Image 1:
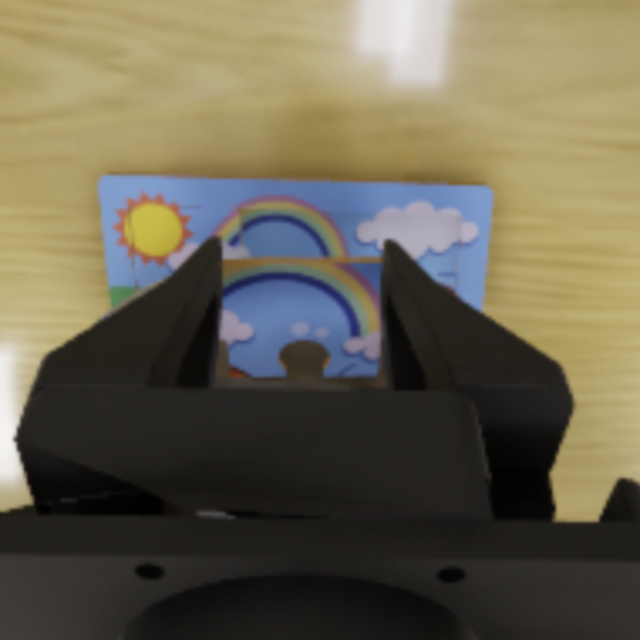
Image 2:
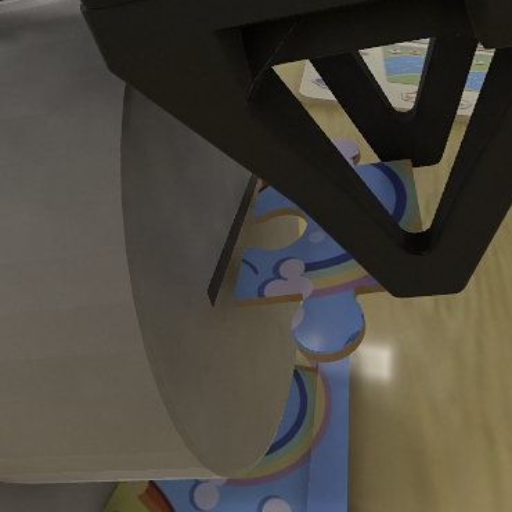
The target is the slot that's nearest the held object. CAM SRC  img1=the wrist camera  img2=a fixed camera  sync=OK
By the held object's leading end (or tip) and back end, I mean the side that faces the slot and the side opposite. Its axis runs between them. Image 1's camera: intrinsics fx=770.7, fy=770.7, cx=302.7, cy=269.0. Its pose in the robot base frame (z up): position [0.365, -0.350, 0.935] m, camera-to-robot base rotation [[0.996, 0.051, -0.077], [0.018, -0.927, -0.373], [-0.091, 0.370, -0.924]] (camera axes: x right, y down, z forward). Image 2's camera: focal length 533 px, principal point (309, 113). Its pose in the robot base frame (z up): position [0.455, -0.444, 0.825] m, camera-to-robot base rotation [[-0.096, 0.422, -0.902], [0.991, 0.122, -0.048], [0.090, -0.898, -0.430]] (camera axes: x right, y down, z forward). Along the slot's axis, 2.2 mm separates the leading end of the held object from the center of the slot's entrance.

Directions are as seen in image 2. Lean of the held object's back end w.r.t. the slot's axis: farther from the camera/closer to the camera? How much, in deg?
0°
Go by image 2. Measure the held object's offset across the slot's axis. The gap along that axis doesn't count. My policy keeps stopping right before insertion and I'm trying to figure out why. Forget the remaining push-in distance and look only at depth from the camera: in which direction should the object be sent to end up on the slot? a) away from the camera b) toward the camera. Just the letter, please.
a
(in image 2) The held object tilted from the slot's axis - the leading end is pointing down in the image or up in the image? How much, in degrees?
down, 1°
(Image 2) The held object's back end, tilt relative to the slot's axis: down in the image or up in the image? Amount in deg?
up, 1°
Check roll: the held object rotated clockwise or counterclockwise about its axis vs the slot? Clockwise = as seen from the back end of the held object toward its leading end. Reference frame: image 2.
counterclockwise
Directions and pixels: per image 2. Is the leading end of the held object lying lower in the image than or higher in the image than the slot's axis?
lower
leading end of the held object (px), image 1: (304, 373)
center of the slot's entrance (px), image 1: (263, 385)
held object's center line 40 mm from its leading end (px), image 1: (301, 267)
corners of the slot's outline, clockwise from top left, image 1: (140, 370), (393, 388), (392, 400), (135, 382)
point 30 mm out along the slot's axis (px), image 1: (259, 308)
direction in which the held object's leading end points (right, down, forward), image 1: [0.02, 0.77, 0.64]
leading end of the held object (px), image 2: (249, 235)
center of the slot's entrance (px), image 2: (247, 198)
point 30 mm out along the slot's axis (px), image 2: (358, 184)
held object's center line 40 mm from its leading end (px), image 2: (410, 213)
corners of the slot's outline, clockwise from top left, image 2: (268, 129), (271, 141), (212, 308), (206, 291)
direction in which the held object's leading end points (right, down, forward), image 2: [-0.97, 0.17, 0.17]
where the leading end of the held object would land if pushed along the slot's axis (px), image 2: (241, 236)
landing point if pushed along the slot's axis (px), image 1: (304, 378)
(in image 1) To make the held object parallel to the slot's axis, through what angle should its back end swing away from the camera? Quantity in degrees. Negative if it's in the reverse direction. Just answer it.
1
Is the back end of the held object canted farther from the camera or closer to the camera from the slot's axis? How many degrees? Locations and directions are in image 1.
closer, 1°
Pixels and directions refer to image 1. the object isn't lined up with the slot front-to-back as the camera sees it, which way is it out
back, away from the camera
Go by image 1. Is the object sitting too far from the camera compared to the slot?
Yes
